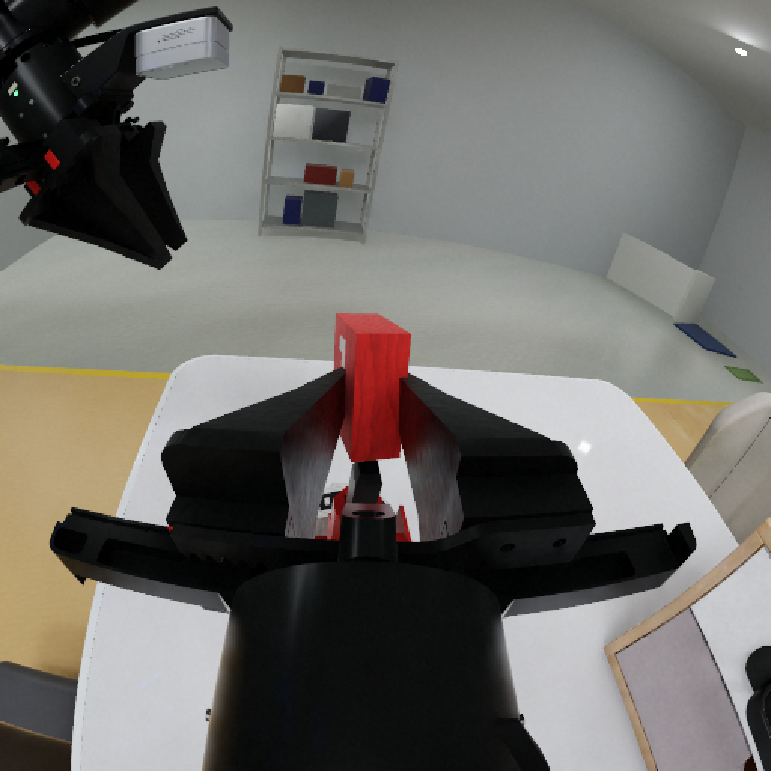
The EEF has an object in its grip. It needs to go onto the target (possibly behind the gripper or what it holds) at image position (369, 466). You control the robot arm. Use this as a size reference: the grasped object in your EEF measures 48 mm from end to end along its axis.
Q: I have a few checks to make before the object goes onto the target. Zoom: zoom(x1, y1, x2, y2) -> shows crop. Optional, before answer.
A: zoom(270, 290, 460, 480)
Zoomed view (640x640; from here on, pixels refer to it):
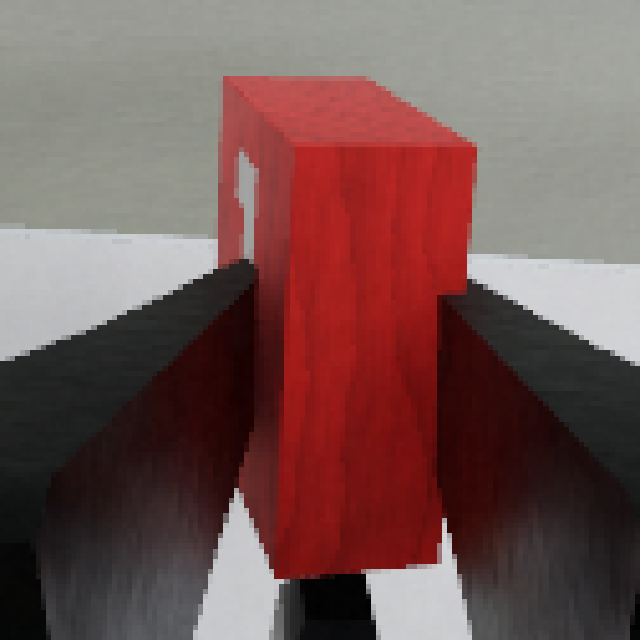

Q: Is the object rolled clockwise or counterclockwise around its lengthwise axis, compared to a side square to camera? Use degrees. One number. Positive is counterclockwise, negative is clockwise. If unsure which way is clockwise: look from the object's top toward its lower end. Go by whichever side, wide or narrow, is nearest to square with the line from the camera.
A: +15.3

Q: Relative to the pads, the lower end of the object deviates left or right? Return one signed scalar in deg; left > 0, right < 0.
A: +1.4

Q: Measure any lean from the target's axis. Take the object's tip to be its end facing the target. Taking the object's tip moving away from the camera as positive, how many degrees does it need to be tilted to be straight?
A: 16.2°

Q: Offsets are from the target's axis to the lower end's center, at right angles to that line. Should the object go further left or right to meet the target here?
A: right

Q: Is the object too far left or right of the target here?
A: left

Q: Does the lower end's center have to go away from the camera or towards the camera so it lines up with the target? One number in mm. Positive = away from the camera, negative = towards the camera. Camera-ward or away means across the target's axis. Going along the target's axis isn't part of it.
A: -5.0

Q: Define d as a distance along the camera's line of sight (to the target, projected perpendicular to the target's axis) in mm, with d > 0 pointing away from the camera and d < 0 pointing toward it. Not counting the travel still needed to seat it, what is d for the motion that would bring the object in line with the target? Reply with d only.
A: -5.0

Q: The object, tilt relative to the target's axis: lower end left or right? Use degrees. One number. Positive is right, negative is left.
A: +7.4

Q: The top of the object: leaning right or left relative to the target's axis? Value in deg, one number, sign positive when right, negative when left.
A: -7.4

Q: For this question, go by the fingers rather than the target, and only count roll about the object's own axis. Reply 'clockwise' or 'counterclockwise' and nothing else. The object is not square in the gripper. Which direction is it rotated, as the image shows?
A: counterclockwise

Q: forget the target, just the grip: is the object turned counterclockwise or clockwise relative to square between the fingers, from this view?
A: counterclockwise

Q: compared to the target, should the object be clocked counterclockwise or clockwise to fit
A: clockwise

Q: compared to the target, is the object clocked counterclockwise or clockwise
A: counterclockwise

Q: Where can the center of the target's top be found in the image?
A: x=336, y=593

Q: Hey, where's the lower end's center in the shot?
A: x=315, y=492

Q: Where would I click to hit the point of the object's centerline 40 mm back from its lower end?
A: x=333, y=175

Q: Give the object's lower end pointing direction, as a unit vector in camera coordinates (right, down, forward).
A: [-0.07, 0.94, 0.33]

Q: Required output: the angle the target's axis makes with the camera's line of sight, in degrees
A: 42.4 deg

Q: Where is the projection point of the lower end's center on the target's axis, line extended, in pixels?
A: x=350, y=528

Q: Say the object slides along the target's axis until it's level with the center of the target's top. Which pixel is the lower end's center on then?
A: x=303, y=557

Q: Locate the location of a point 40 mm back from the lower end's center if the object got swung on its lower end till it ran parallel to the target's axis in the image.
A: x=368, y=220
